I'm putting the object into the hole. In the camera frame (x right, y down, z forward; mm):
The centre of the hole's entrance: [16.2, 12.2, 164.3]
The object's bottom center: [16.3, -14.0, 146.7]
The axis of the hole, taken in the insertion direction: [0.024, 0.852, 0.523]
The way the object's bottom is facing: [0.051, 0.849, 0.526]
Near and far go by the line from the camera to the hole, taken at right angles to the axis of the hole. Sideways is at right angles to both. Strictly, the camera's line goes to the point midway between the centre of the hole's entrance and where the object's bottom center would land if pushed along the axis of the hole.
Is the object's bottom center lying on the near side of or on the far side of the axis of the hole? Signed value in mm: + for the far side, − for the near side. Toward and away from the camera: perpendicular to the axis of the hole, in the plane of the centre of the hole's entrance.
-1.2
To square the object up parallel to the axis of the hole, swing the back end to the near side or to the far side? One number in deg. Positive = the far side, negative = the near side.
0.4
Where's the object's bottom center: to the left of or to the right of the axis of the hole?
Right
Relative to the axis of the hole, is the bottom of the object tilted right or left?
Right
